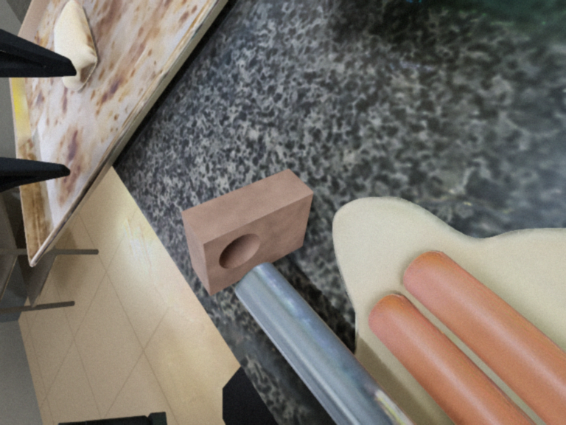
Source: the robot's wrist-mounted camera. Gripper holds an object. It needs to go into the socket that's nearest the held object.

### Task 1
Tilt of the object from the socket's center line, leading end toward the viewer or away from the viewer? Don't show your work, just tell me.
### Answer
Toward
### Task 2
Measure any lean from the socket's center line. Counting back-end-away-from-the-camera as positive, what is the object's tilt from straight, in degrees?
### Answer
4 degrees
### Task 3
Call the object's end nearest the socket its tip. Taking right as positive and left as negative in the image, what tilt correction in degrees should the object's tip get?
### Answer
3°
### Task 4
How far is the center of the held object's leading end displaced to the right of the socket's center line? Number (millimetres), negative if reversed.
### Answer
-3
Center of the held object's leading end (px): [253, 278]
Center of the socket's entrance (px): [240, 251]
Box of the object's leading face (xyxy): [234, 261, 271, 295]
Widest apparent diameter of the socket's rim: 48 px
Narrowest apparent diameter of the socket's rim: 24 px
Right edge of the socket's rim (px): [259, 237]
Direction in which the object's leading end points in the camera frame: [-0.64, -0.63, 0.45]
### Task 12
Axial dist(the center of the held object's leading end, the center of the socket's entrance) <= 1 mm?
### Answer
No
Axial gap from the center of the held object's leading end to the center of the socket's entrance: 17 mm
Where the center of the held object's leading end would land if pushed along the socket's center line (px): [236, 254]
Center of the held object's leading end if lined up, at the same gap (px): [258, 275]
